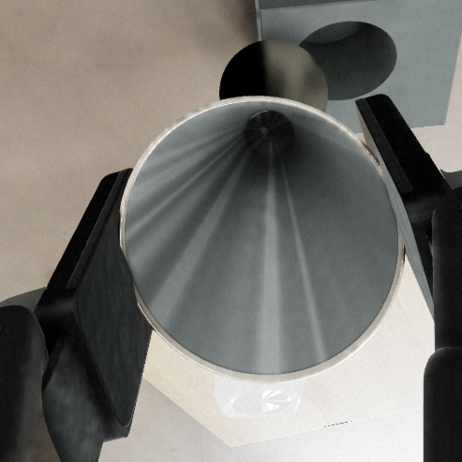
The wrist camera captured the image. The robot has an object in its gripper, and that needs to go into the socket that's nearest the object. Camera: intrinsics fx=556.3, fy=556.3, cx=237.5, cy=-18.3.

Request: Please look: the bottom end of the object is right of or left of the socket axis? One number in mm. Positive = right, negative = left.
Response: -28

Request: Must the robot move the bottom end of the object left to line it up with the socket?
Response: no
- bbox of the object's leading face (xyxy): [219, 39, 327, 147]

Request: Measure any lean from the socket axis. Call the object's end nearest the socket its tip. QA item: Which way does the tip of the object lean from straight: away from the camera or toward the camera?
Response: The tip leans 35° away from the camera.

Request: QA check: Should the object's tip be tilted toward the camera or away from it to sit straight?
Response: The tip should be tilted 35° toward the camera.
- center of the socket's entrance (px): (343, 63)
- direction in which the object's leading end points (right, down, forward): [0.08, -0.01, 1.00]
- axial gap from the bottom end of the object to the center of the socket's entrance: 14 mm
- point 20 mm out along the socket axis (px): (355, 101)
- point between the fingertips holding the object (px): (256, 172)
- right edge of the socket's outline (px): (396, 52)
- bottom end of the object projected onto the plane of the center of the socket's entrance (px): (269, 66)
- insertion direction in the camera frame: [-0.05, -0.56, 0.82]
